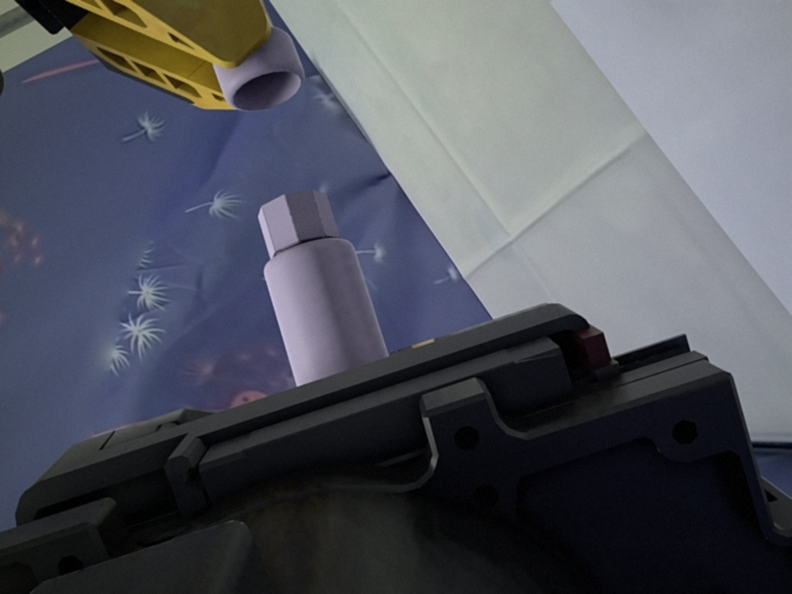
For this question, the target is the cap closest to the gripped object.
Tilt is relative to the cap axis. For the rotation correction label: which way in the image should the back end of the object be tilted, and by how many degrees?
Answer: Right, 3.3°
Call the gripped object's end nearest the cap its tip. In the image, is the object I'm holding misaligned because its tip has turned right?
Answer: Yes
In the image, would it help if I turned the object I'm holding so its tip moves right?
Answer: No
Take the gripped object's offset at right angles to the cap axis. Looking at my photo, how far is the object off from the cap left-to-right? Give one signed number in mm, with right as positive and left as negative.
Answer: -4.1 mm
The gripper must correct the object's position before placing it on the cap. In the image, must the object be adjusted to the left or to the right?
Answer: To the right
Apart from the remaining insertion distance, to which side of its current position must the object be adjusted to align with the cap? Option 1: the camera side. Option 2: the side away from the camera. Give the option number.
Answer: 2
